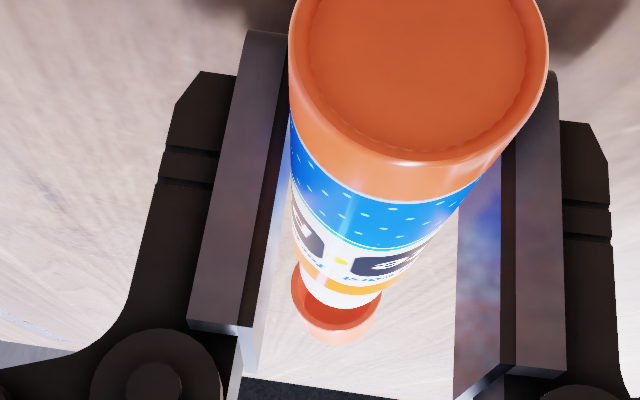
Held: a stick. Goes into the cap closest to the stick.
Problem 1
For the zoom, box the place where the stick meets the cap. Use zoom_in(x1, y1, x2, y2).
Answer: zoom_in(240, 130, 500, 390)
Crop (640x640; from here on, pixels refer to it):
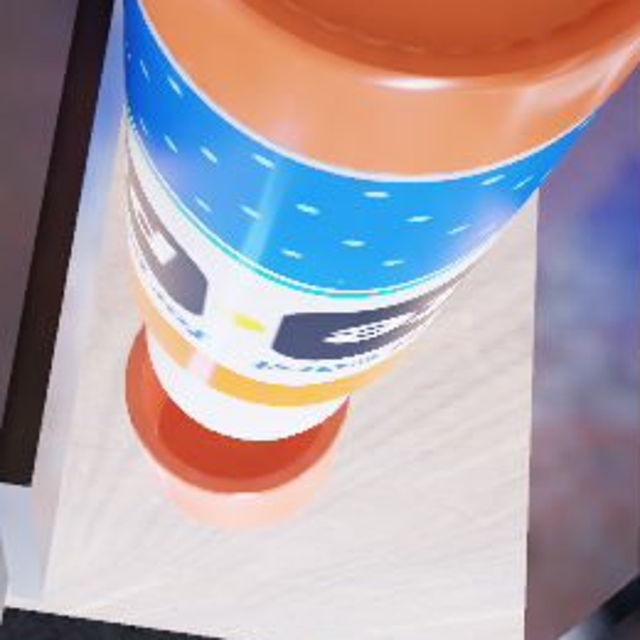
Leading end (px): (258, 328)
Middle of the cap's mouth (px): (237, 383)
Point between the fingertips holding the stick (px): (360, 10)
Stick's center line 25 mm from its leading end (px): (277, 270)
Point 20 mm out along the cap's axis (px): (235, 347)
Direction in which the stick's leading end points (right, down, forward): [-0.03, 0.26, 0.96]
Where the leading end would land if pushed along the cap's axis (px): (258, 395)
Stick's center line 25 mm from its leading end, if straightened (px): (258, 263)
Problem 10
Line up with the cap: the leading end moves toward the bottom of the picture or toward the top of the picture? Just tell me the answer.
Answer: Up
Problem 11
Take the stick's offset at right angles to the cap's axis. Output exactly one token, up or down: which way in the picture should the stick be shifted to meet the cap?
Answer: up
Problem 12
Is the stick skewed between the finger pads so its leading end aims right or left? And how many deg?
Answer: 0.2 deg right
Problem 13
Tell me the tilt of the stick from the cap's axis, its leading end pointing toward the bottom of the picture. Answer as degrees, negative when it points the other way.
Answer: -1.3
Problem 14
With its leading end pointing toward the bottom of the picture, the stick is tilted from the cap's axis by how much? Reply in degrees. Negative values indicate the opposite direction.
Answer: -1.3
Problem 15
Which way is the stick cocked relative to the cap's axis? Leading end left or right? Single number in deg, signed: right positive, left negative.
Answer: -3.6
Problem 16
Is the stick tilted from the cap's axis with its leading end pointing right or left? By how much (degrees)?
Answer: 3.6 deg left
